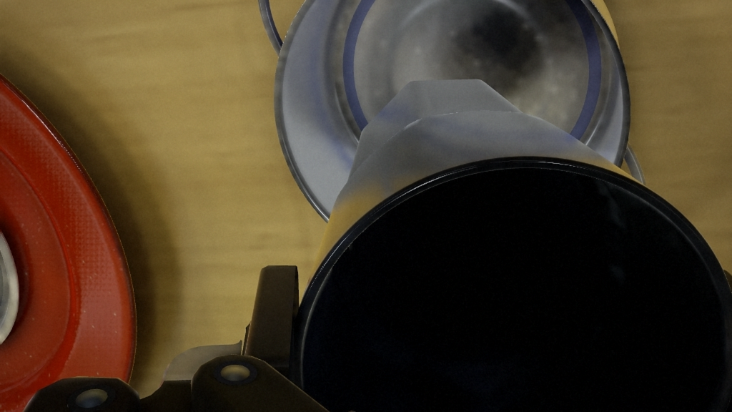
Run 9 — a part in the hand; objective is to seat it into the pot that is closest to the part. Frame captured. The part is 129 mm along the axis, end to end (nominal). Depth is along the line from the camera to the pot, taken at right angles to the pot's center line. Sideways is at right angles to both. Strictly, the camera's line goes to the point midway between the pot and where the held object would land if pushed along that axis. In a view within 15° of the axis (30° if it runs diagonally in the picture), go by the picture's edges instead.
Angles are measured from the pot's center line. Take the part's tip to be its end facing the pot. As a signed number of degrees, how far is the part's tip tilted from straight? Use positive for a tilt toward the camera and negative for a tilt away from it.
-10°
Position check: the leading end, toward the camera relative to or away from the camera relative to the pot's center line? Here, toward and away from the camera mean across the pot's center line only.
Away
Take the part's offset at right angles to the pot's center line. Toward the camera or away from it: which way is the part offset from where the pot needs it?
Away
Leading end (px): (444, 161)
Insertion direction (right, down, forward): [0.25, -0.39, 0.88]
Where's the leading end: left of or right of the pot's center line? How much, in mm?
Right, 6.7 mm
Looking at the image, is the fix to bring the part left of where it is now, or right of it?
The fix is to bring it left.
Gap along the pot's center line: 11.2 mm
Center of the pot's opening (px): (442, 118)
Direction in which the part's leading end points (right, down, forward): [0.00, -0.33, 0.94]
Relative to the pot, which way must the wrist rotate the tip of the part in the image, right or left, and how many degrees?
Right, 11 degrees
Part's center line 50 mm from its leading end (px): (461, 215)
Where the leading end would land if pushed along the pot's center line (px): (450, 149)
